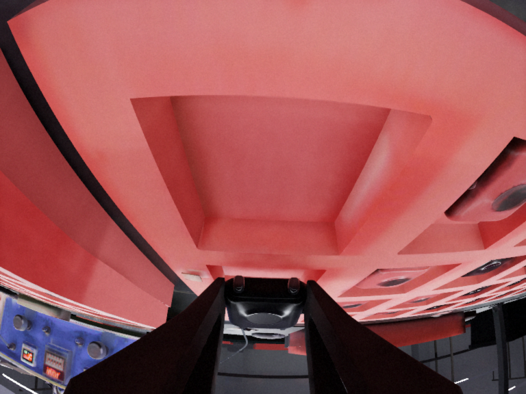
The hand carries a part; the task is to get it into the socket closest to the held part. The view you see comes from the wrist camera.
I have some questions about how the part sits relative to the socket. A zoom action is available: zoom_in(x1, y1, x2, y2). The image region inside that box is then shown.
zoom_in(160, 154, 400, 394)
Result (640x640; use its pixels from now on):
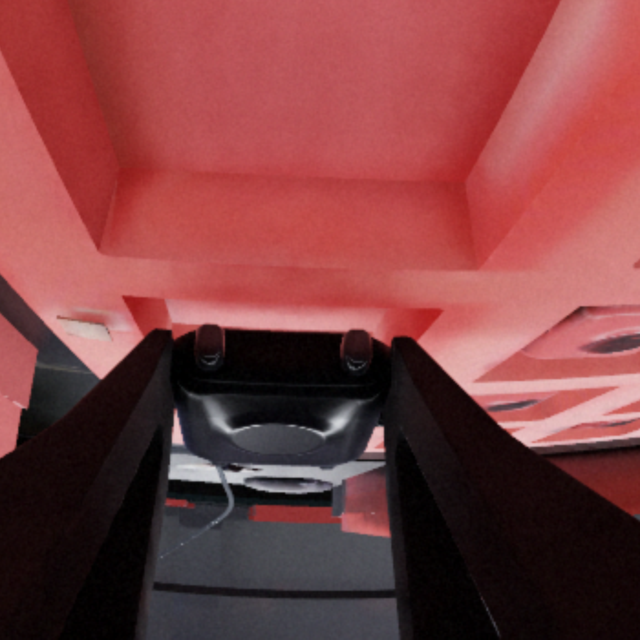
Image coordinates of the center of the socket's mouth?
x=276, y=350
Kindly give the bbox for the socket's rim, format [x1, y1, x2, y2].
[119, 290, 447, 384]
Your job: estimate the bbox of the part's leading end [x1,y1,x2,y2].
[168, 320, 397, 429]
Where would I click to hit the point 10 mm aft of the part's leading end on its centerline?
x=277, y=437
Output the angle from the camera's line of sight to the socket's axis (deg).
77°
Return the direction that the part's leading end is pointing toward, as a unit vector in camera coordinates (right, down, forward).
[0.03, -0.68, 0.73]
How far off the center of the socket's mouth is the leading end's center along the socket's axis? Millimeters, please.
8 mm
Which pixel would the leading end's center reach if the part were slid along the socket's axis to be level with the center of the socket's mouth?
x=280, y=342
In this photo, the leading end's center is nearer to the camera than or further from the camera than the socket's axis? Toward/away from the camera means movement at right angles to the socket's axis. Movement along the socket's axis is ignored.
nearer
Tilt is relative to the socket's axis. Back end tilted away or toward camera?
toward
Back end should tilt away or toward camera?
away
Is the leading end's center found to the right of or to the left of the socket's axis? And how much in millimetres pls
right, 1 mm
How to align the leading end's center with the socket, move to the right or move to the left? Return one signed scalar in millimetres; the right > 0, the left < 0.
-1
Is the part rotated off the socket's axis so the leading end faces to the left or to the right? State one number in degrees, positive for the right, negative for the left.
-1
